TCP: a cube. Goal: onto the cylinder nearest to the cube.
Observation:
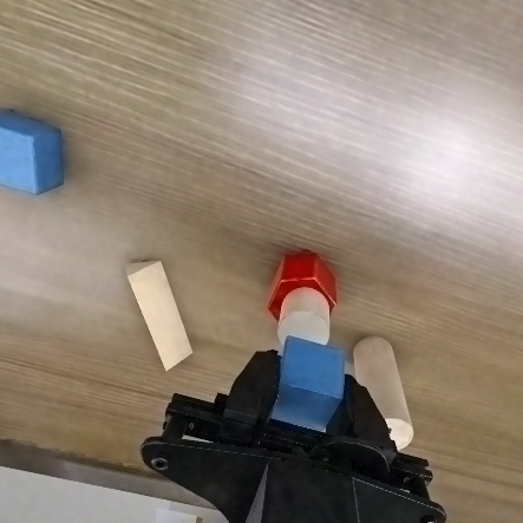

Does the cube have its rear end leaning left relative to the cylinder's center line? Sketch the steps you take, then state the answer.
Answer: Leading end at [308, 360]
20 mm back along its center line: [303, 393]
If it were straight, that would be at [307, 386]
The difference has a component of 2.7 px left
At about 2.23 px/mm, that's 2.7 / 2.23 = 1.2 mm
Its rear end leans asin(1.2 / 20) = 3° that way, so its leading end points right
Answer: yes
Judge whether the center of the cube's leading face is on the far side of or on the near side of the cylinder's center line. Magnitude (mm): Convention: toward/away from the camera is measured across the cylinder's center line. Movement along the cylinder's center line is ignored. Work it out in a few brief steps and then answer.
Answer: Leading end at [308, 360], cylinder at [303, 333]
Gap along the axis ≈ 32.9 mm
Pushed straight on, it lands at [310, 326]
Its miss has a component of 7.9 px to the near side
Scale that way ≈ 1.57 px/mm
Offset = 7.9 / 1.57 = 5.0 mm
Answer: near side, 5.0 mm
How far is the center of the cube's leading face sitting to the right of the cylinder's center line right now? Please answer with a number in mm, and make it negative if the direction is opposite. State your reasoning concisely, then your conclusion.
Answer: Leading end at [308, 360], cylinder at [303, 333]
Gap along the axis ≈ 32.9 mm
Pushed straight on, it lands at [310, 326]
Its miss has a component of 6.7 px right
Scale that way ≈ 1.81 px/mm
Offset = 6.7 / 1.81 = 3.7 mm
Answer: 3.7
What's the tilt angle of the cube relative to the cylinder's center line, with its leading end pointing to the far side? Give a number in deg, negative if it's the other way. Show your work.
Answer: Leading end at [308, 360]
20 mm back along its center line: [303, 393]
If it were straight, that would be at [307, 386]
The difference has a component of 7.7 px to the far side
At about 1.73 px/mm, that's 7.7 / 1.73 = 4.5 mm
Its rear end leans asin(4.5 / 20) = 13° that way, so its leading end points to the near side
Answer: -13
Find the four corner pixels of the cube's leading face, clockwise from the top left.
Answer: [286, 333], [346, 350], [327, 385], [273, 370]
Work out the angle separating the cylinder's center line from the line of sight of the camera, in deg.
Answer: 31 degrees
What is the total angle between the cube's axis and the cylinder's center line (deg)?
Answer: 13 degrees
